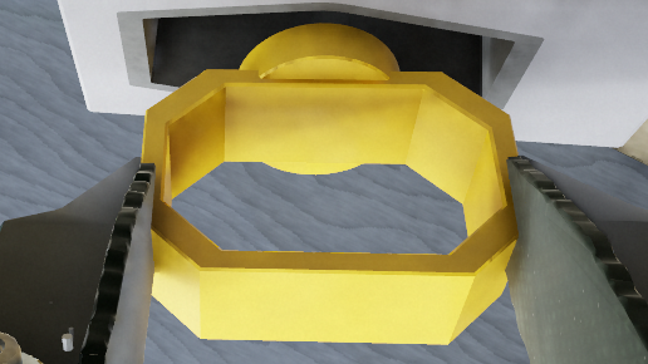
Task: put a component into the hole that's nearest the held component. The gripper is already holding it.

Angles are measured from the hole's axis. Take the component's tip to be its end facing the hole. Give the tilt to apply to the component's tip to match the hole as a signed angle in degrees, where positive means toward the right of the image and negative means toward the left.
+4.7°
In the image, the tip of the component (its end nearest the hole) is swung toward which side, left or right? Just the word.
left
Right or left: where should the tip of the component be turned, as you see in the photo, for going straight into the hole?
right
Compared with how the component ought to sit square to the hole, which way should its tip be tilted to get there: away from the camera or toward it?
Toward it
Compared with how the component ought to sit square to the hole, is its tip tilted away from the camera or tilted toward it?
Away from the camera
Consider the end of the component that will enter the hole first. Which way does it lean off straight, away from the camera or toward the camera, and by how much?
Away from the camera, 16.7°
